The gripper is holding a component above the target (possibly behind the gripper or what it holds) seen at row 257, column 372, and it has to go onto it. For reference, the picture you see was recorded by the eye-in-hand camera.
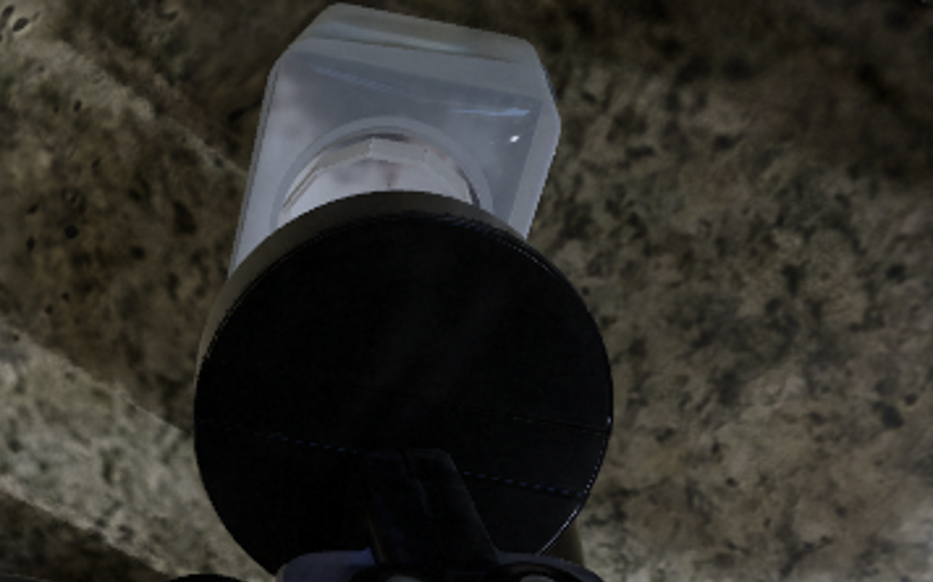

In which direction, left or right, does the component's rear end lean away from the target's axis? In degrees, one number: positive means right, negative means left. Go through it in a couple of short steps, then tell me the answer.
Leading end at (382, 381)
20 mm back along its center line: (399, 425)
If it were straight, that would be at (373, 434)
The difference has a component of 24.3 px right
At about 7.66 px/mm, that's 24.3 / 7.66 = 3.2 mm
Its rear end leans asin(3.2 / 20) = 9° that way, so its leading end points left
Answer: 9
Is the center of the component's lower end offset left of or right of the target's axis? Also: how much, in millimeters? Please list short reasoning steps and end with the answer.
Leading end at (382, 381), target at (372, 257)
Gap along the axis ≈ 122.5 mm
Pushed straight on, it lands at (414, 192)
Its miss has a component of 35.2 px right
Scale that way ≈ 4.34 px/mm
Offset = 35.2 / 4.34 = 8.1 mm
Answer: 8.1 mm right
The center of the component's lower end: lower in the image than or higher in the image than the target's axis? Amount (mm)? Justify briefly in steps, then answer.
Leading end at (382, 381), target at (372, 257)
Gap along the axis ≈ 122.5 mm
Pushed straight on, it lands at (414, 192)
Its miss has a component of 67.6 px up in the image
Scale that way ≈ 4.26 px/mm
Offset = 67.6 / 4.26 = 15.9 mm
Answer: 15.9 mm higher
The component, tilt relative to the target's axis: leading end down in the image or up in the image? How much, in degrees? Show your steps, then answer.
Leading end at (382, 381)
20 mm back along its center line: (399, 425)
If it were straight, that would be at (373, 434)
The difference has a component of 10.9 px up in the image
At about 6.95 px/mm, that's 10.9 / 6.95 = 1.6 mm
Its rear end leans asin(1.6 / 20) = 5° that way, so its leading end points down in the image
Answer: 5° down
